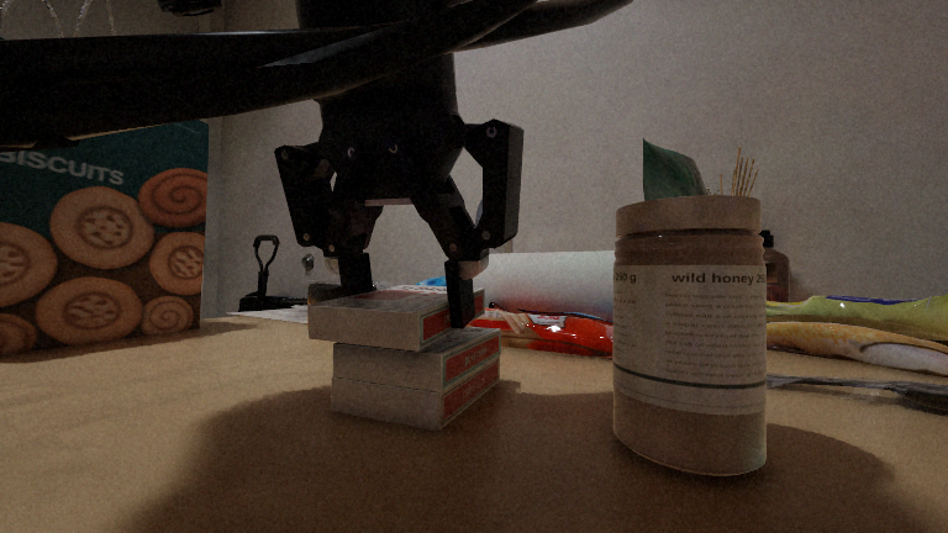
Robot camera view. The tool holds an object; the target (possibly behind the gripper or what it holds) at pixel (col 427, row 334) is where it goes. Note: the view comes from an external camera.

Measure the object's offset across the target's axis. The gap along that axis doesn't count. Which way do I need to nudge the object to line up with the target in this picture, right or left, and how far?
Right, 11.6 mm
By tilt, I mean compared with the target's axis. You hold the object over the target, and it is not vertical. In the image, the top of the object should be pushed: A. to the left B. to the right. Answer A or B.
B
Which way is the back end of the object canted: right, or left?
It's canted left.
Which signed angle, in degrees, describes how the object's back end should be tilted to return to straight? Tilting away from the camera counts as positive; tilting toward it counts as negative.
+5°
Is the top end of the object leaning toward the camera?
Yes
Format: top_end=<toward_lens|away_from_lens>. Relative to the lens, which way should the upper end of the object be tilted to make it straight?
top_end=away_from_lens
